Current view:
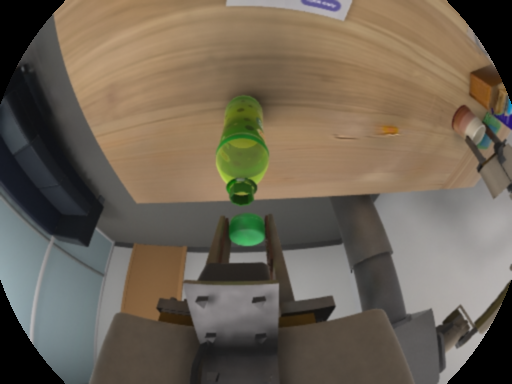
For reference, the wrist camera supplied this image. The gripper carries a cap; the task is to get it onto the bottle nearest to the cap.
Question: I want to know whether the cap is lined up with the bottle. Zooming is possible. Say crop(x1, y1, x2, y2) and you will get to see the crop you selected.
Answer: crop(200, 160, 300, 260)
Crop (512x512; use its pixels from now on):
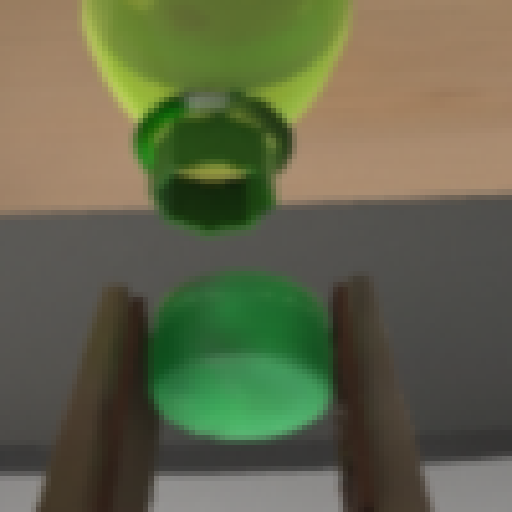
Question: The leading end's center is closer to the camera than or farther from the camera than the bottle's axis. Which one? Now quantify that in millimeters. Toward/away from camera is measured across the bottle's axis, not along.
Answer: 7.2 mm closer
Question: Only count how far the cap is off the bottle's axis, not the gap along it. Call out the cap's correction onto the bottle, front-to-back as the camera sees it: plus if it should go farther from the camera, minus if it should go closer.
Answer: +7.2 mm
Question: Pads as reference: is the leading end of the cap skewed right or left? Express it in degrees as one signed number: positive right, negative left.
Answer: +1
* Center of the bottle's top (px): (213, 198)
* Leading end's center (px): (241, 323)
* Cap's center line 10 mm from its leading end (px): (241, 374)
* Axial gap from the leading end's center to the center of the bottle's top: 32.1 mm
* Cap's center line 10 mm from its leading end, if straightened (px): (242, 375)
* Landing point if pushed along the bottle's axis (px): (239, 175)
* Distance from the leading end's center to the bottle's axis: 8.8 mm
